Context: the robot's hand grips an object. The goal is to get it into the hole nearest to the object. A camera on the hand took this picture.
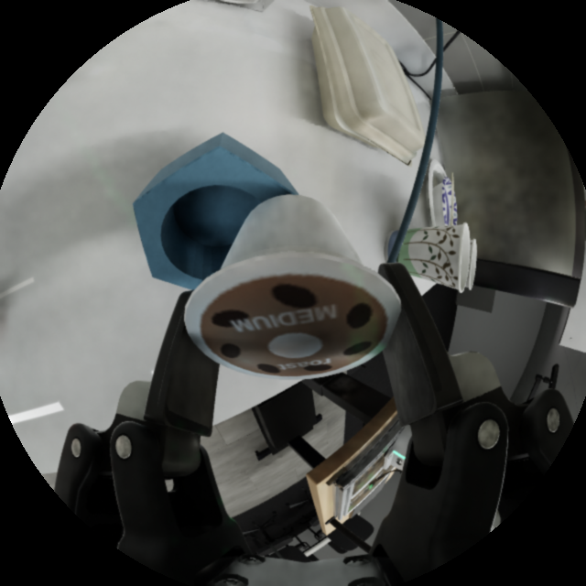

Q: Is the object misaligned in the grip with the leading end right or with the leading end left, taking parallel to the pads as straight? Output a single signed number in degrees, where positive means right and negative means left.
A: 0
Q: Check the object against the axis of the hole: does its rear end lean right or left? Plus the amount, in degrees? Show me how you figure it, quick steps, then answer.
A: Leading end at (291, 238)
30 mm back along its center line: (292, 298)
If it were straight, that would be at (317, 299)
The difference has a component of 24.4 px left
At about 3.53 px/mm, that's 24.4 / 3.53 = 6.9 mm
Its rear end leans asin(6.9 / 30) = 13° that way, so its leading end points right
Answer: left, 13°
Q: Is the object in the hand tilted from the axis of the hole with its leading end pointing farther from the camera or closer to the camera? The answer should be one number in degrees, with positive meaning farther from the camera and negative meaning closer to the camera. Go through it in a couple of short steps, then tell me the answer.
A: If it were straight, the object would be seen about 38° from end-on
It's seen about 33° from end-on
Its rear end leans 38 - 33 = 5° closer to the camera, so its leading end points farther from the camera
Answer: 5
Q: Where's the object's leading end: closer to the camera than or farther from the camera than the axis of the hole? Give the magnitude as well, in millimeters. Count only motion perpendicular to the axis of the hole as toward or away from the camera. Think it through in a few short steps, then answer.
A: Leading end at (291, 238), hole at (217, 240)
Gap along the axis ≈ 5.8 mm
Pushed straight in, it lands at (287, 230)
Its miss has a component of 6.0 px farther from the camera
Scale that way ≈ 2.11 px/mm
Offset = 6.0 / 2.11 = 2.8 mm
Answer: farther, 2.8 mm
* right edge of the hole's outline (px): (273, 226)
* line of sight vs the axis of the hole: 34°
